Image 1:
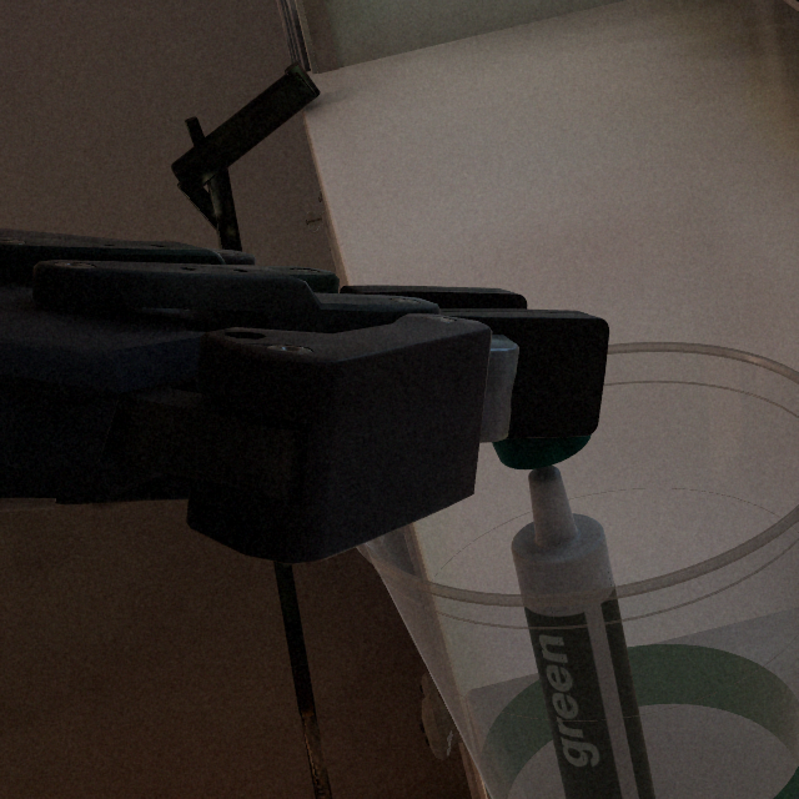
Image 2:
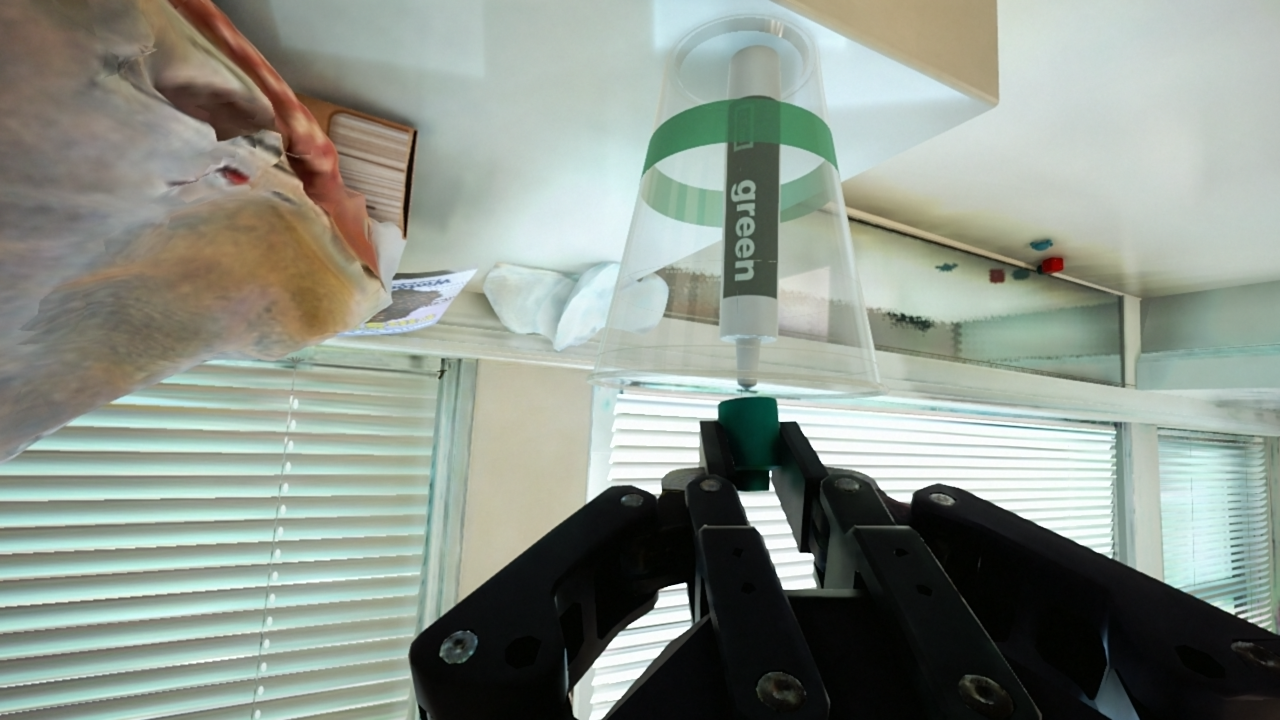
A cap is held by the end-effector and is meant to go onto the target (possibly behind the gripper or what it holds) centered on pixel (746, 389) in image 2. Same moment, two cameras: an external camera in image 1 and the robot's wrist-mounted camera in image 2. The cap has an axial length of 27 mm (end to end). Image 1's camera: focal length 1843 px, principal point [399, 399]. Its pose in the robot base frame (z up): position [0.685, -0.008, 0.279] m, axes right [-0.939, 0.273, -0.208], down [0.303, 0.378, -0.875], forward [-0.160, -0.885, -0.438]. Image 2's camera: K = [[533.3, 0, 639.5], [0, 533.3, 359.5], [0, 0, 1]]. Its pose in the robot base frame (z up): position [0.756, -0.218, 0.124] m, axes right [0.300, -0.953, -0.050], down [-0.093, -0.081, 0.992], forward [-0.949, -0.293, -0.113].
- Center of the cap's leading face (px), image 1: [545, 445]
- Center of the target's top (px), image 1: [542, 467]
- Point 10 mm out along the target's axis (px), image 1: [533, 420]
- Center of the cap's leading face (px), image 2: [746, 401]
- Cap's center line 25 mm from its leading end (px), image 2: [751, 483]
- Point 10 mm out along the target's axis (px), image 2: [746, 421]
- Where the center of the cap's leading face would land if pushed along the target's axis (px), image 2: [747, 389]
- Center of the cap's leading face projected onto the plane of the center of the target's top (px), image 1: [549, 462]
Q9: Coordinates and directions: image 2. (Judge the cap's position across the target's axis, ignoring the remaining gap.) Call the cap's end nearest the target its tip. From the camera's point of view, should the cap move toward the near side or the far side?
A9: Toward the near side.
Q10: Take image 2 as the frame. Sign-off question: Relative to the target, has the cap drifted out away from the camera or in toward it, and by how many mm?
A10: Out away from the camera, 1.9 mm
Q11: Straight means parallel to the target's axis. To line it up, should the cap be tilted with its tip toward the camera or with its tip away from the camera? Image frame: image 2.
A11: Tilt it 8° with its tip toward the camera.
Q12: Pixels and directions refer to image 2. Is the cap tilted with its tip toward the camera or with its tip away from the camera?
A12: It's tilted 8° with its tip away from the camera.
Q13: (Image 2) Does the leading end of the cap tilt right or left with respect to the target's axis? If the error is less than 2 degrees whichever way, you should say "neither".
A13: Left
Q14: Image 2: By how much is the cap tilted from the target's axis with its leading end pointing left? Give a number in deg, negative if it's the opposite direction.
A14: 5
